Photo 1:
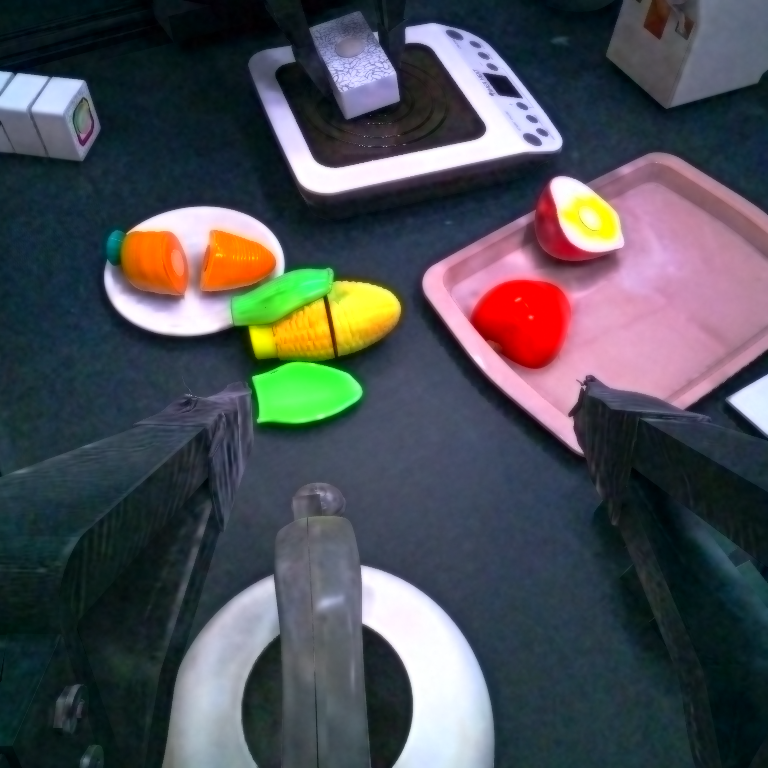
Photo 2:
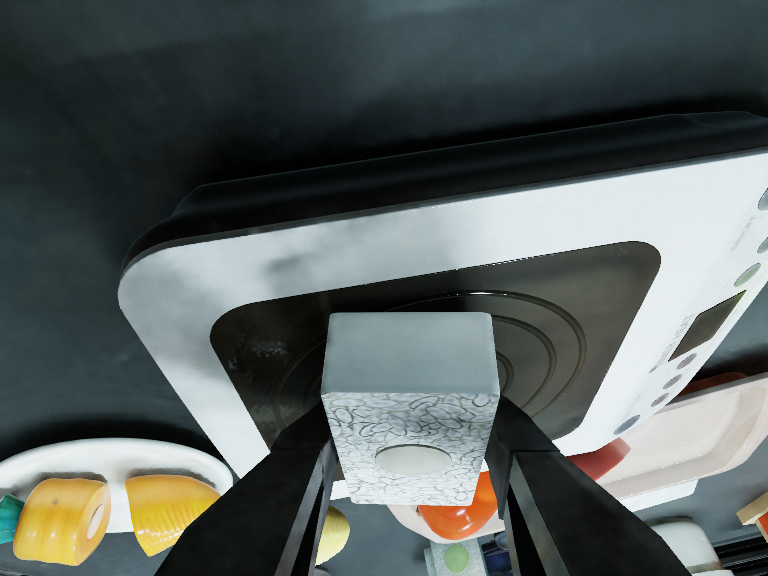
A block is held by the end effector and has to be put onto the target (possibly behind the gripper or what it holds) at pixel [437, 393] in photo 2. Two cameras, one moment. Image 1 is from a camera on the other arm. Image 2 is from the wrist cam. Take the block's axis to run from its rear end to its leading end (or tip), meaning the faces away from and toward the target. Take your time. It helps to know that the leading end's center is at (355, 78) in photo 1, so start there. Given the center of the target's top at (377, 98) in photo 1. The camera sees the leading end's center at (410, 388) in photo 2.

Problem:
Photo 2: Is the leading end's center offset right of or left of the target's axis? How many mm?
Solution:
7.1 mm left

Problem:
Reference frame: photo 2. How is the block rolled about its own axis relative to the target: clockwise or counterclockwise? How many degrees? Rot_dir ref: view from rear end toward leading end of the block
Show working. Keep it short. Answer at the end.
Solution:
Across its leading end, its midline runs from (345, 387) to (477, 388)
Matched to the target, that would run from (345, 388) to (477, 387)
So it's rolled about 1° clockwise
Final answer: 1° clockwise

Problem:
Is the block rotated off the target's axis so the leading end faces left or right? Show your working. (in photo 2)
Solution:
Leading end at (410, 388)
20 mm back along its center line: (410, 458)
If it were straight, that would be at (425, 457)
The difference has a component of 15.3 px left
At about 3.96 px/mm, that's 15.3 / 3.96 = 3.9 mm
Its rear end leans asin(3.9 / 20) = 11° that way, so its leading end points right
Final answer: Right

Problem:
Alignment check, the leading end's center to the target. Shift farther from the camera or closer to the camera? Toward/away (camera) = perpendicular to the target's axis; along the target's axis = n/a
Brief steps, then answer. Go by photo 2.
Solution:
Photo 2: leading end at (410, 388), target at (437, 393)
Photo 1: leading end at (355, 78), target at (377, 98)
Let g be the gap along the axis, d the offset away from photo 2's camera, and s the offset to the right in photo 2
s ≈ -7.1 mm
In photo 2 it looks -3.2 mm out along the axis: 0.88 g + 0.47 d + 0.01 s = -3.2
In photo 1 it looks 11.8 mm out along the axis: 0.83 g - 0.49 d + 0.26 s = 11.8
Solving: g = 5.9 mm, d = -17.8 mm
Final answer: Farther

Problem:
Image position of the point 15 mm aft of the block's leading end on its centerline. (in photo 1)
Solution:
(351, 57)

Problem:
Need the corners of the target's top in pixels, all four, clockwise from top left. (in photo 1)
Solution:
(239, 52), (434, 21), (529, 150), (304, 198)

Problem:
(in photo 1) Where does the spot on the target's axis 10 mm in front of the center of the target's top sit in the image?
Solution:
(378, 84)

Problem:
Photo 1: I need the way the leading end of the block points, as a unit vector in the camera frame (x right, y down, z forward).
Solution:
[0.13, 0.49, 0.86]

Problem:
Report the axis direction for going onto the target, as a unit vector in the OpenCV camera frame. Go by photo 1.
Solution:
[-0.04, 0.56, 0.83]

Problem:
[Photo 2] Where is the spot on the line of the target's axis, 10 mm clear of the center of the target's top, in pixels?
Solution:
(444, 423)

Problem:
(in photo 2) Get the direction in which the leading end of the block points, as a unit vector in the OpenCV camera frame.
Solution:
[0.03, -0.77, 0.63]

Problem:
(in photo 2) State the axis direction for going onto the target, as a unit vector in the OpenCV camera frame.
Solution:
[-0.16, -0.75, 0.64]

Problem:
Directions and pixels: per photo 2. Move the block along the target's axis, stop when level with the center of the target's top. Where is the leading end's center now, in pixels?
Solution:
(406, 370)

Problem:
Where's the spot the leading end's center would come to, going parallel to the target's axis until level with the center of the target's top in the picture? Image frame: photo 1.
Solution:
(355, 86)

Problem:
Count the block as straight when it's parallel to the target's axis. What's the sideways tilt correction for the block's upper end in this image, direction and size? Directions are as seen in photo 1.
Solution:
Right, 10°

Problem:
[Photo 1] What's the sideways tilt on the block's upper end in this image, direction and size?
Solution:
Left, 10°
